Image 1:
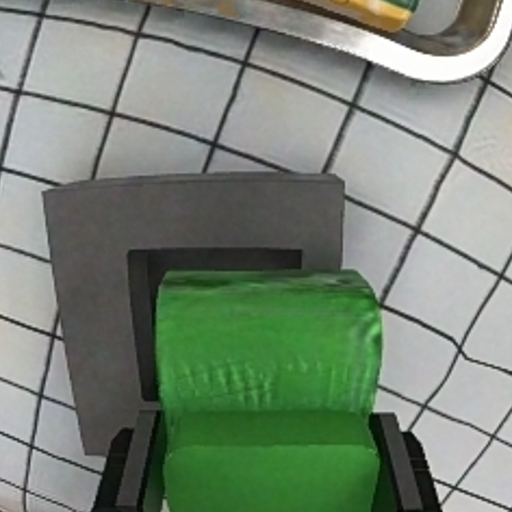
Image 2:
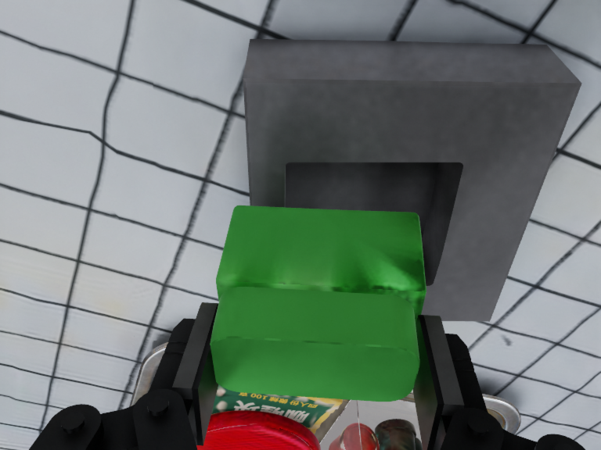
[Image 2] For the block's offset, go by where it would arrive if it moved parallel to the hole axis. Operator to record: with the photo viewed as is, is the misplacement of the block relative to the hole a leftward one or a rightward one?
Leftward
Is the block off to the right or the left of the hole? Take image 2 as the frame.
It's off to the left.
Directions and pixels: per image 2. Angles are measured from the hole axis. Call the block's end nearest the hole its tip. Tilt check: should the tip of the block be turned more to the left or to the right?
left
